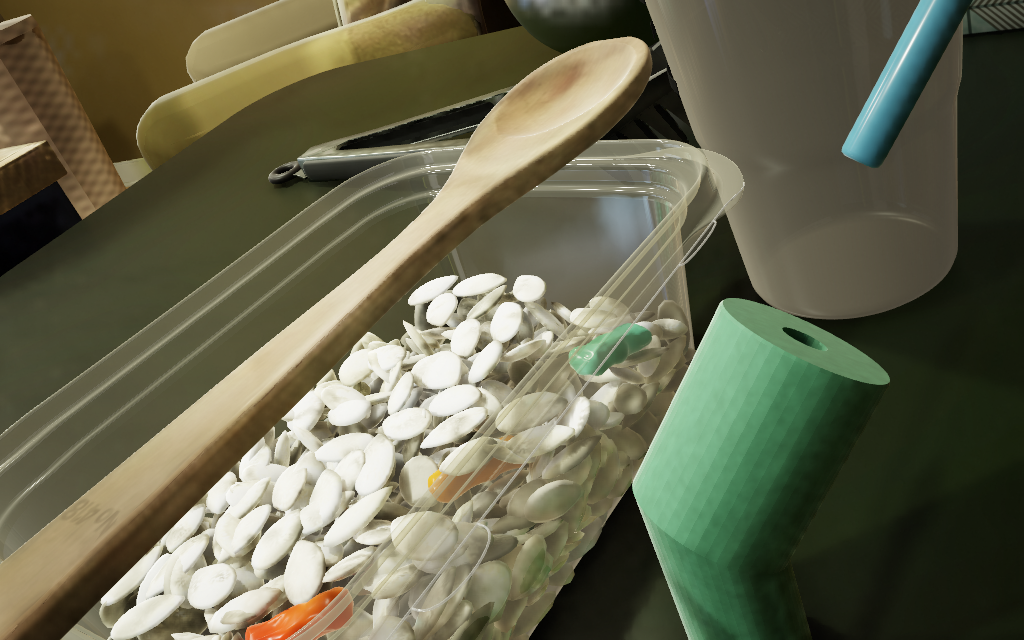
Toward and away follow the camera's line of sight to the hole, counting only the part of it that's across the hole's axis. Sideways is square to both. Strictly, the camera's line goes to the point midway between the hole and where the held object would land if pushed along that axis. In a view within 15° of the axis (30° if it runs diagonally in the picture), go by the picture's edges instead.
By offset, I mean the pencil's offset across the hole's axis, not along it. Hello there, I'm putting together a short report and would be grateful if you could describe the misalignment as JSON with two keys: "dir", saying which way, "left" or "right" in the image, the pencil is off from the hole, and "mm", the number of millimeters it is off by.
{"dir": "left", "mm": 5}
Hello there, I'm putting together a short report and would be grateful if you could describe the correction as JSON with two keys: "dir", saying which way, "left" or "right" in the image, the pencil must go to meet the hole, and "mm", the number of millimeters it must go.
{"dir": "right", "mm": 5}
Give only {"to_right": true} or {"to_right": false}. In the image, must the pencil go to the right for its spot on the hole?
{"to_right": true}
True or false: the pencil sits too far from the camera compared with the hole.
False
